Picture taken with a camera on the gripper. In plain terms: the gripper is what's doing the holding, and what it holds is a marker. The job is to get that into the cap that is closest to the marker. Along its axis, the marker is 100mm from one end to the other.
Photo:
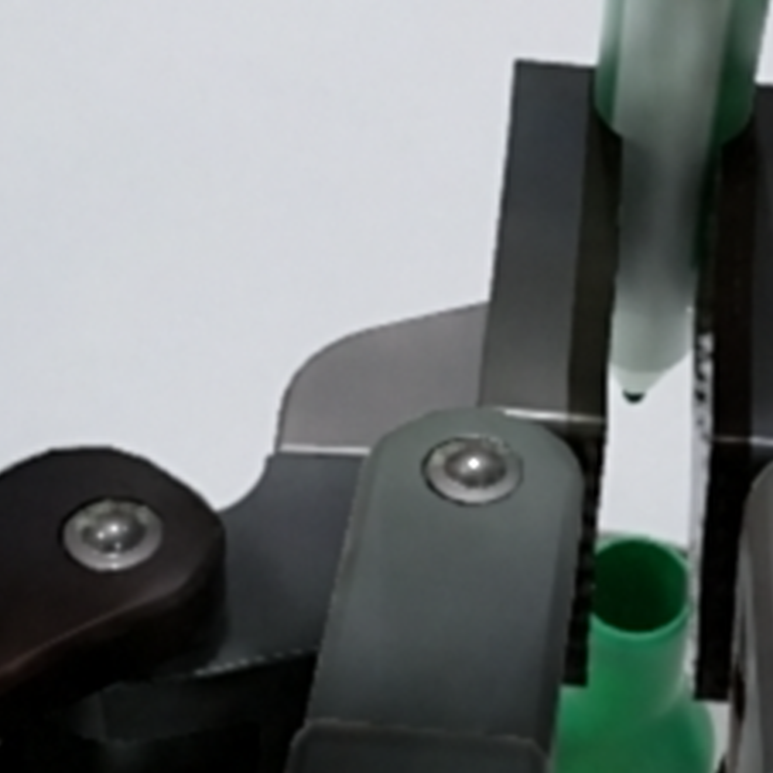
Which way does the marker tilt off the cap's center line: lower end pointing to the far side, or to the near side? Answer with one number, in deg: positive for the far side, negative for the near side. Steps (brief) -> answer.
If it were straight, the marker would be seen about 35° from end-on
It's seen about 26° from end-on
Its top leans 35 - 26 = 9° to the near side, so its lower end points to the far side
Answer: 9
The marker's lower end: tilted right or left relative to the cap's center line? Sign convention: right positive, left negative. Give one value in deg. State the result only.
0
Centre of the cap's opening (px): (635, 586)
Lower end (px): (632, 404)
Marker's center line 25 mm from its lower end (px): (652, 253)
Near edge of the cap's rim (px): (628, 633)
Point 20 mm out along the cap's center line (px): (654, 456)
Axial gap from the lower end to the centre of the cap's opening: 27.3 mm
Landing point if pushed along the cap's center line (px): (608, 586)
